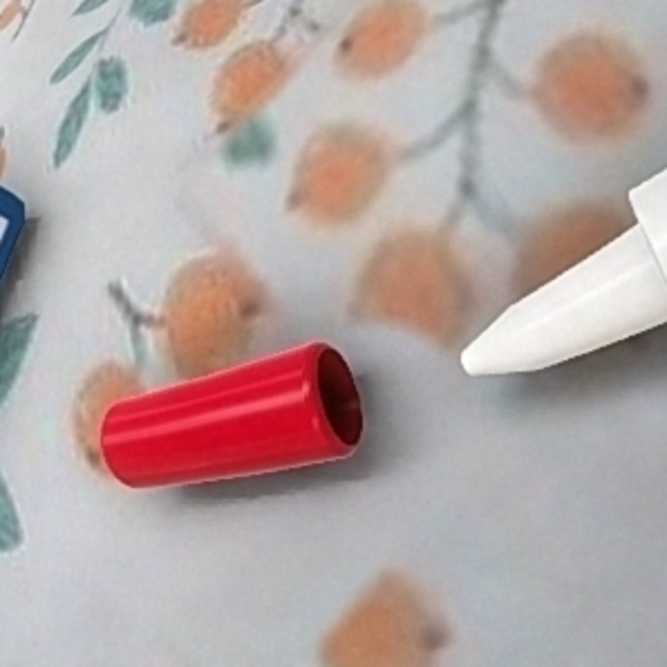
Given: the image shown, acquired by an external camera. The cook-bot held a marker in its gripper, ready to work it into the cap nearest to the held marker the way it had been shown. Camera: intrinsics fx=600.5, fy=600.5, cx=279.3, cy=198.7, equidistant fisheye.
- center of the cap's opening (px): (340, 396)
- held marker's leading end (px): (466, 363)
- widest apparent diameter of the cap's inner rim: 101 px
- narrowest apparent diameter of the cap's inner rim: 37 px
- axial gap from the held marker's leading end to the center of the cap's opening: 17.9 mm
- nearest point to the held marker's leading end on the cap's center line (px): (469, 358)
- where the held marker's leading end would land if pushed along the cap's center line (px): (333, 403)
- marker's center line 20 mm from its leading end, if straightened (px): (623, 307)

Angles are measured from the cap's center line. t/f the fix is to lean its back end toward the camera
false

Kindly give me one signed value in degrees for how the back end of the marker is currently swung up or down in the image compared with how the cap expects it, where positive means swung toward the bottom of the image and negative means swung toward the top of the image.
-5°

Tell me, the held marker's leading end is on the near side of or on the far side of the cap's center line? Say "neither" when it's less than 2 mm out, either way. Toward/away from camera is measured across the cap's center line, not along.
near side
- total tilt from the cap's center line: 16°
